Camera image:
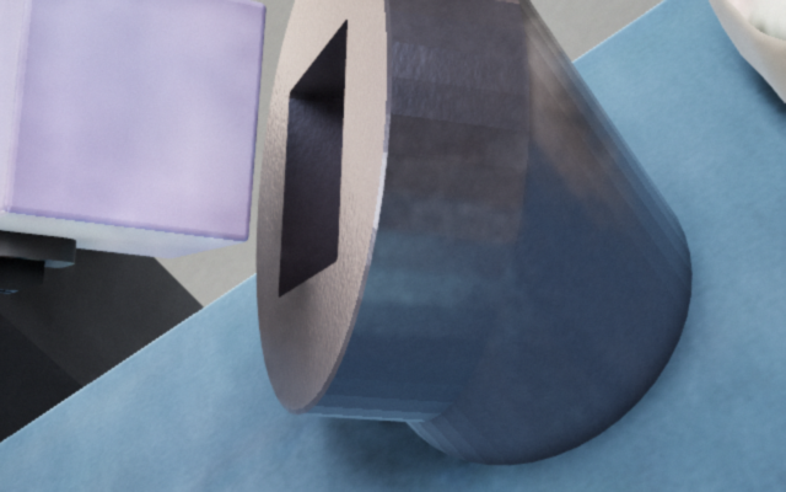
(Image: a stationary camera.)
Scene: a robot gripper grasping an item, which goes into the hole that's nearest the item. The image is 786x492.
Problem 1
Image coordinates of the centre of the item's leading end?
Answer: (218, 139)

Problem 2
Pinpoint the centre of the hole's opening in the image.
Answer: (311, 166)

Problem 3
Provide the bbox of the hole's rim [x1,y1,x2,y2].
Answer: [278, 17, 348, 298]

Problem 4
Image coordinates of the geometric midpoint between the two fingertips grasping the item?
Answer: (59, 129)

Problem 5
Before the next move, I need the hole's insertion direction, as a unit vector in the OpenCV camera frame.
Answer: [0.95, 0.10, 0.30]

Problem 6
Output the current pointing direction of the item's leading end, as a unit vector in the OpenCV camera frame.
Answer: [0.88, 0.11, 0.46]

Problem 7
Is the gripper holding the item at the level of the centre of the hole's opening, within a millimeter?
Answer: no

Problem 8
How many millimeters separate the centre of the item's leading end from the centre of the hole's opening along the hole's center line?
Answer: 21.2 mm

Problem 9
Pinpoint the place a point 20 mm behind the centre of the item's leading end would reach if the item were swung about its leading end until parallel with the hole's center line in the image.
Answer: (129, 128)

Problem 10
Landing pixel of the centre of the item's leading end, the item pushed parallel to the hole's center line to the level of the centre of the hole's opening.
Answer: (308, 150)

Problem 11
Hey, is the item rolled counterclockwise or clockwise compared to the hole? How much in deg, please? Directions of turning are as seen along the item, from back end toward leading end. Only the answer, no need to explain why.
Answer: 5° clockwise

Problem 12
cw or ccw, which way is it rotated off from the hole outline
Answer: cw

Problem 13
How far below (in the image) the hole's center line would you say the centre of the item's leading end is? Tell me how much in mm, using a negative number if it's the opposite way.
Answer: -3.6

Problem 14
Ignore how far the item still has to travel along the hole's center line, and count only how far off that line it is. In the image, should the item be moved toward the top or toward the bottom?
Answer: Bottom

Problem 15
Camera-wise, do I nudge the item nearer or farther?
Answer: nearer

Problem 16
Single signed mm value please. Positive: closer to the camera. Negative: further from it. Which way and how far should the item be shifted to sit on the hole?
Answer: 4.3

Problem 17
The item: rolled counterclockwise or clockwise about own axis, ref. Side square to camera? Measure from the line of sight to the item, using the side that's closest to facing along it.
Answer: counterclockwise

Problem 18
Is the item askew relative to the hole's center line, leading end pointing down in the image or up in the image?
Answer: down

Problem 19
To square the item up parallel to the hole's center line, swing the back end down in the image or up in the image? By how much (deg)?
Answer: 2° down

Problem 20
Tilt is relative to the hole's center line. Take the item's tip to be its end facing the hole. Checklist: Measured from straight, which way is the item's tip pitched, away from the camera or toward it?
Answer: The tip is pitched 9° away from the camera.
